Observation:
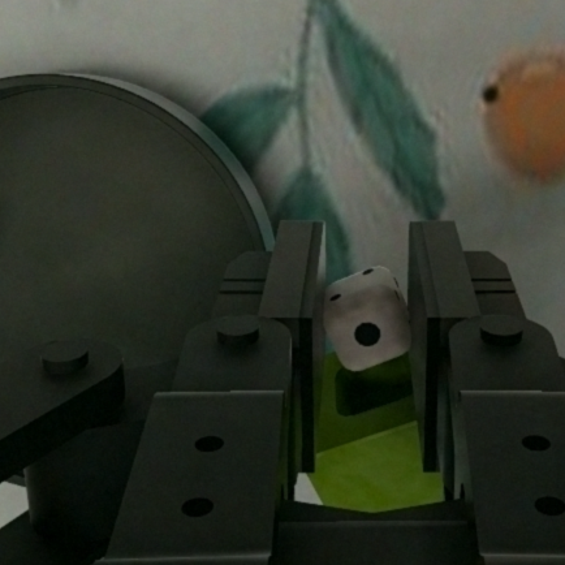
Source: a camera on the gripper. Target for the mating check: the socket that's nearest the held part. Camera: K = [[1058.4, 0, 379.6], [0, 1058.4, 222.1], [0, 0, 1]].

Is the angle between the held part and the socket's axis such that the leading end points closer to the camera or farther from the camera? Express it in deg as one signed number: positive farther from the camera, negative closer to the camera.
-10
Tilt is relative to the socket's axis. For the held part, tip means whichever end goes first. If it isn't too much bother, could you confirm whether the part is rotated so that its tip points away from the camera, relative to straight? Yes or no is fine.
No
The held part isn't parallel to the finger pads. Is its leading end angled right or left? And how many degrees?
Right, 23°
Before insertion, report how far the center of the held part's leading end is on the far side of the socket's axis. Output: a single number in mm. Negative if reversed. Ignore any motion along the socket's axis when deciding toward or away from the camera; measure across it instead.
-3
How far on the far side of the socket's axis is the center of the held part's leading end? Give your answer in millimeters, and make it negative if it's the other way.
-3
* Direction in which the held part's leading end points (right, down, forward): [0.39, 0.87, 0.30]
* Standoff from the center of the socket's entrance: 6 mm
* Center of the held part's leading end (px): (382, 350)
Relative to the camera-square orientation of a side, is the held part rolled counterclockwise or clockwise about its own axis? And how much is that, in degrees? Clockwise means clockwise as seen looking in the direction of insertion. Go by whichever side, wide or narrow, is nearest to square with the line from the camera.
Clockwise, 9°
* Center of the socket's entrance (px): (375, 379)
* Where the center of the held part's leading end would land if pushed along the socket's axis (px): (396, 381)
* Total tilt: 10°
